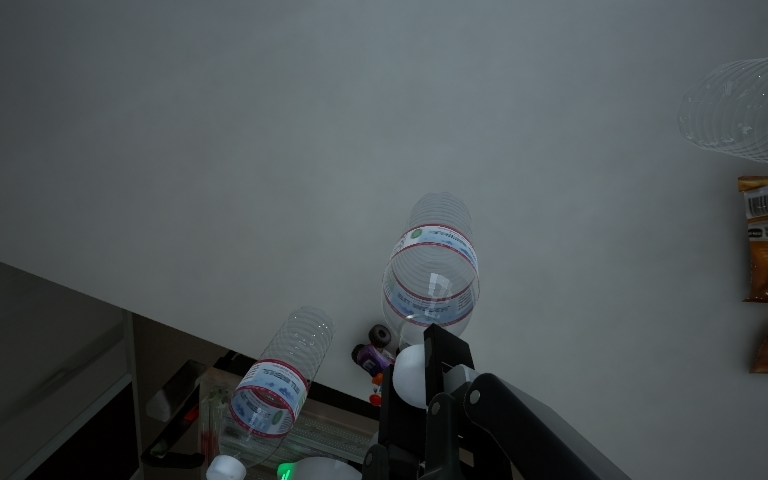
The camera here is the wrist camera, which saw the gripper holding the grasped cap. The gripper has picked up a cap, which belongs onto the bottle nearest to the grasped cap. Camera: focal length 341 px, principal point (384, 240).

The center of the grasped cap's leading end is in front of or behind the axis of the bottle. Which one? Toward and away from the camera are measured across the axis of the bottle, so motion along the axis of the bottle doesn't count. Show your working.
Leading end at (425, 368), bottle at (420, 348)
Gap along the axis ≈ 15.2 mm
Pushed straight on, it lands at (427, 345)
Its miss has a component of 4.4 px toward the viewer
Scale that way ≈ 1.52 px/mm
Offset = 4.4 / 1.52 = 2.9 mm
So: in front
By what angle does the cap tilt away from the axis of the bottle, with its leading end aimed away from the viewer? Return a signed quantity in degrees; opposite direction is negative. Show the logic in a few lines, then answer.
Leading end at (425, 368)
10 mm back along its center line: (423, 384)
If it were straight, that would be at (423, 385)
The difference has a component of 0.4 px toward the viewer
At about 1.65 px/mm, that's 0.4 / 1.65 = 0.2 mm
Its back end leans asin(0.2 / 10) = 1° that way, so its leading end points away from the viewer
So: +1
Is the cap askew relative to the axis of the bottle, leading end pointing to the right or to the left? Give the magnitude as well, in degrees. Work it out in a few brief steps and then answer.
Leading end at (425, 368)
10 mm back along its center line: (423, 384)
If it were straight, that would be at (423, 385)
The difference has a component of 0.3 px to the left
At about 2.31 px/mm, that's 0.3 / 2.31 = 0.1 mm
Its back end leans asin(0.1 / 10) = 1° that way, so its leading end points to the right
So: right, 1°
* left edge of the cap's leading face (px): (395, 362)
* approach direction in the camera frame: [0.19, -0.41, 0.89]
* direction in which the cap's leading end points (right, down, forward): [0.20, -0.39, 0.90]
